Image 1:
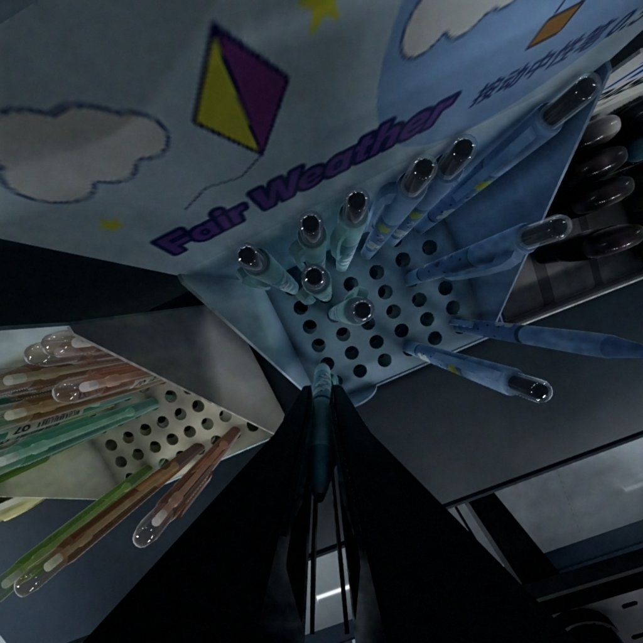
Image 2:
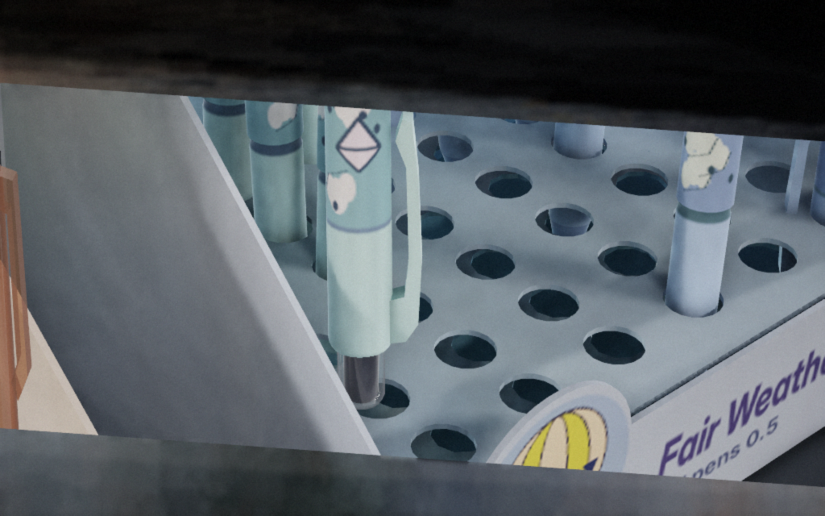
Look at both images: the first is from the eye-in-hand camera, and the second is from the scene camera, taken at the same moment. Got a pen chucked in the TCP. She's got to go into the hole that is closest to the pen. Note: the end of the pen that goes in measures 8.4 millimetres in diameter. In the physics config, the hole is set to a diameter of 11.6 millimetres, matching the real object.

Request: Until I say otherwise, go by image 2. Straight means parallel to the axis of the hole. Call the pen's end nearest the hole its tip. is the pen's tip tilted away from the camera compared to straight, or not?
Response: no

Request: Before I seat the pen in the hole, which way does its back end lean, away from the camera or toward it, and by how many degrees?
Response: Away from the camera, by 8 degrees.

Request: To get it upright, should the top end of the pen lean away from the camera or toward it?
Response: toward

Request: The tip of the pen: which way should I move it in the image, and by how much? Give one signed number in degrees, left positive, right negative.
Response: 2°

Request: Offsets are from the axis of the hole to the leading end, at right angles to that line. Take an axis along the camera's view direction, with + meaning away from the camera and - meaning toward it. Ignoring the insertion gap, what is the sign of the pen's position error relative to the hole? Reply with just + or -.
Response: -

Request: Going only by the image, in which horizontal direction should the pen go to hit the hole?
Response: Rightward

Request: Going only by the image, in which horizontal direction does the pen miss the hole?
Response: Leftward

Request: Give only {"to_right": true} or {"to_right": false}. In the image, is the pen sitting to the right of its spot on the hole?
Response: {"to_right": false}
